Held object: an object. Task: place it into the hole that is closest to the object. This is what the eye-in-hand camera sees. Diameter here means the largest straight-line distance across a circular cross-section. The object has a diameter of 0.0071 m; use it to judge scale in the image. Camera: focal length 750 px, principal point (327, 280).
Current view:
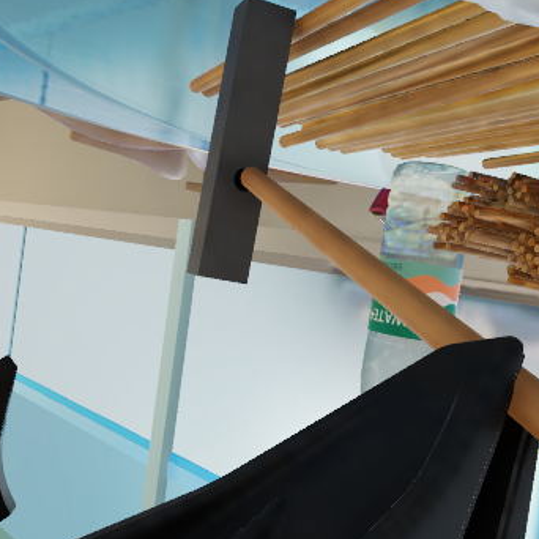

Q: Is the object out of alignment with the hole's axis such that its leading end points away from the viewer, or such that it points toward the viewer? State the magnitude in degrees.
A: 6.2 degrees away
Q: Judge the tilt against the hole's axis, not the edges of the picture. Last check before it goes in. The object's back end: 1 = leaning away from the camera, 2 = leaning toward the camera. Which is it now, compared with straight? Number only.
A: 2
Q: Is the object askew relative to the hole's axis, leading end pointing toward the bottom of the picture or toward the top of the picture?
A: up
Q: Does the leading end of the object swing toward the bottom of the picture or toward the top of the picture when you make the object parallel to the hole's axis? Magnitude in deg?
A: 11.8 degrees down
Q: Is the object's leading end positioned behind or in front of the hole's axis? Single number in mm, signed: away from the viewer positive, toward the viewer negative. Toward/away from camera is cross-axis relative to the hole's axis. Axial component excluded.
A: +0.8
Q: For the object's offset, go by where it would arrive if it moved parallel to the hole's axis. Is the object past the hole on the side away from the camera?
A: Yes
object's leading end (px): (251, 177)
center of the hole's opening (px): (245, 179)
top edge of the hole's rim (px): (243, 167)
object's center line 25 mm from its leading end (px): (269, 192)
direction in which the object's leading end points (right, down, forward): [-0.31, -0.30, 0.90]
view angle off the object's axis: 15.7 degrees
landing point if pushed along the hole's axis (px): (247, 178)
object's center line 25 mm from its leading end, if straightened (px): (275, 173)
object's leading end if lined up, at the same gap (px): (249, 179)
